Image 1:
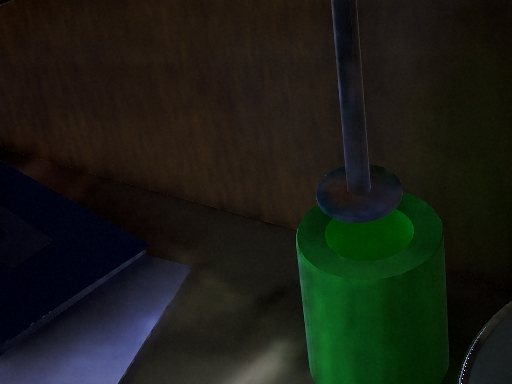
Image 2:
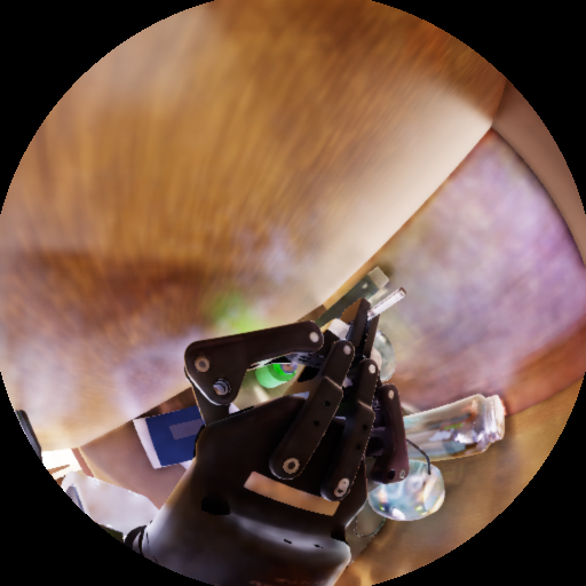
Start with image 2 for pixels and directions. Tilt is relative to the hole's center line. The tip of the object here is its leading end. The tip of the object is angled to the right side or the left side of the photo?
It is angled to the left side.
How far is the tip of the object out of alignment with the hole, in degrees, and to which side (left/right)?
2 degrees, left
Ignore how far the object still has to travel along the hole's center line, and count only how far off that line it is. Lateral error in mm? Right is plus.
0.9 mm
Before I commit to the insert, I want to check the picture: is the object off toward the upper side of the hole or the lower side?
It's off toward the lower side in the picture.
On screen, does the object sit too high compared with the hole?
No
